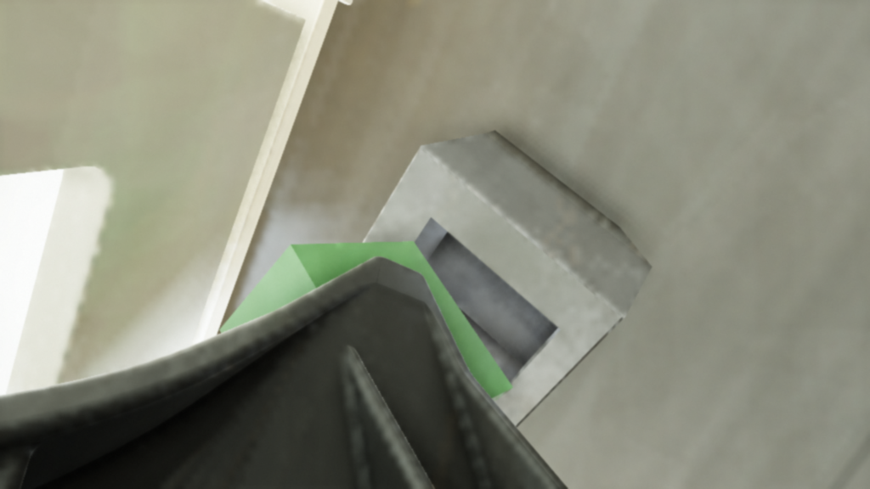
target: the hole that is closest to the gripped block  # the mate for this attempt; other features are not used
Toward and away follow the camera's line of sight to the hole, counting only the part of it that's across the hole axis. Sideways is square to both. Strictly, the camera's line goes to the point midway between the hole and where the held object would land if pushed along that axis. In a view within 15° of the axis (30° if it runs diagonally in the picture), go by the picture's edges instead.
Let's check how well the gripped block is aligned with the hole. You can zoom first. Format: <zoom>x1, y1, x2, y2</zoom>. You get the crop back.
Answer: <zoom>300, 149, 640, 489</zoom>
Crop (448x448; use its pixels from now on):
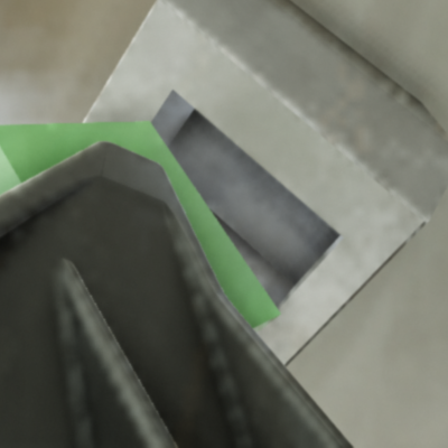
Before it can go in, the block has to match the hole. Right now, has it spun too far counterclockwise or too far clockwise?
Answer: clockwise
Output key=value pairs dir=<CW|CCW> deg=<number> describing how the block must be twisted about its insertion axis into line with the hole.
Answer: dir=CCW deg=8.3
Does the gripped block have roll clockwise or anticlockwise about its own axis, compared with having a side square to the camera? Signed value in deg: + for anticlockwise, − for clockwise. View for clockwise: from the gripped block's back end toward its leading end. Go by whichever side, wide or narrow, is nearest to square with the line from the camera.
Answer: 21.3
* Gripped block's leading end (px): (162, 257)
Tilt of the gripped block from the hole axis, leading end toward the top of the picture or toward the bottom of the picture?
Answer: Down
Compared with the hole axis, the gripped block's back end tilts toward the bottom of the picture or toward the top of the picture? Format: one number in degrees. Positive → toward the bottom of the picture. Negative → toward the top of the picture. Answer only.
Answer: -13.2
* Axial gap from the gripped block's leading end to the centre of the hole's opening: 0.0161 m
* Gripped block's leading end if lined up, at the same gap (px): (174, 245)
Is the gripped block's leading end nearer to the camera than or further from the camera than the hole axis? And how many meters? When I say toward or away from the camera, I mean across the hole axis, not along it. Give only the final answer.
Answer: 0.0035 m further
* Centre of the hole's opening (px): (215, 213)
